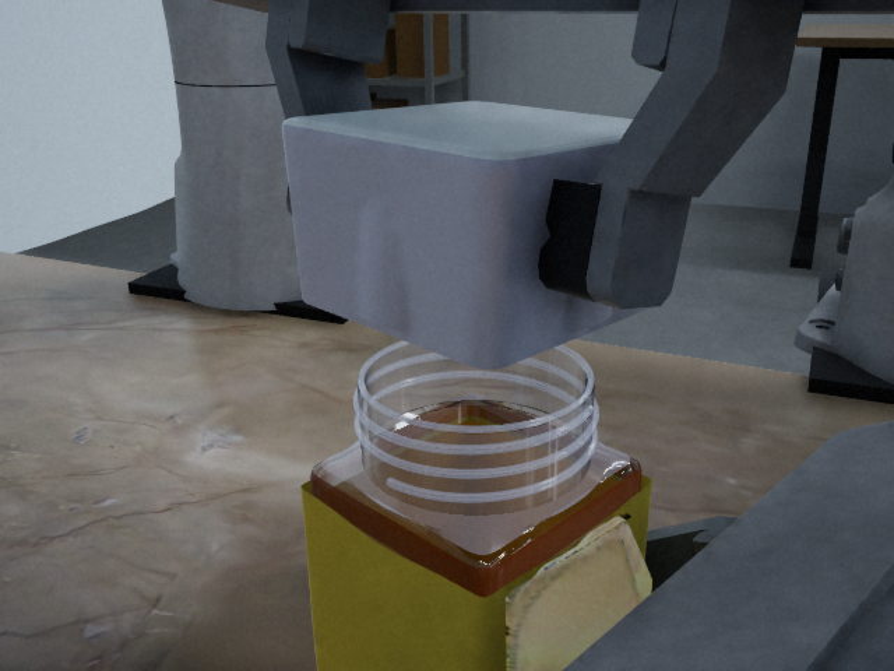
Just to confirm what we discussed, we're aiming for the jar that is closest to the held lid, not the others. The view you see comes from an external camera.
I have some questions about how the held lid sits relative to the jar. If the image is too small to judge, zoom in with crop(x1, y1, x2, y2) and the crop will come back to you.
crop(250, 0, 780, 530)
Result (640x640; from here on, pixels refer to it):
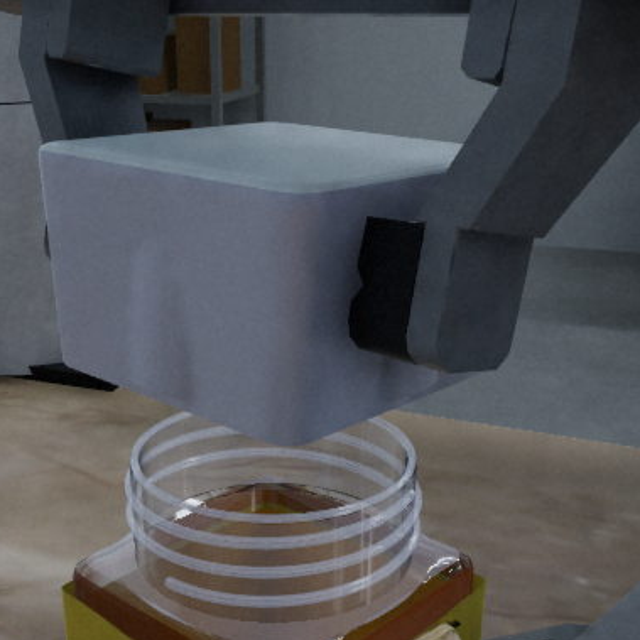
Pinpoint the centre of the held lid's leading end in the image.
(276, 364)
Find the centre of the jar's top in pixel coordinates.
(272, 449)
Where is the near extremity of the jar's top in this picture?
(272, 518)
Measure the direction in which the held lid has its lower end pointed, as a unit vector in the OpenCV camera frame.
[-0.02, 0.94, 0.35]
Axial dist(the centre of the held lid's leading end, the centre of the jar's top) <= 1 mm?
no
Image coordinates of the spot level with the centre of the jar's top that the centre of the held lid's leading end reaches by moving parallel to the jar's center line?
(276, 449)
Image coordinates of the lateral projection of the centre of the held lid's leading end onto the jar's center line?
(272, 364)
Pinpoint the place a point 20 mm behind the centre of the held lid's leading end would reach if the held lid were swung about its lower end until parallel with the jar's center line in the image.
(275, 244)
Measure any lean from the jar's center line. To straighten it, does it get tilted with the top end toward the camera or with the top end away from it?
Top toward
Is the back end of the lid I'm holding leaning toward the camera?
No.
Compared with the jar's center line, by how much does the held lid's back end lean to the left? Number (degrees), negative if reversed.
-2
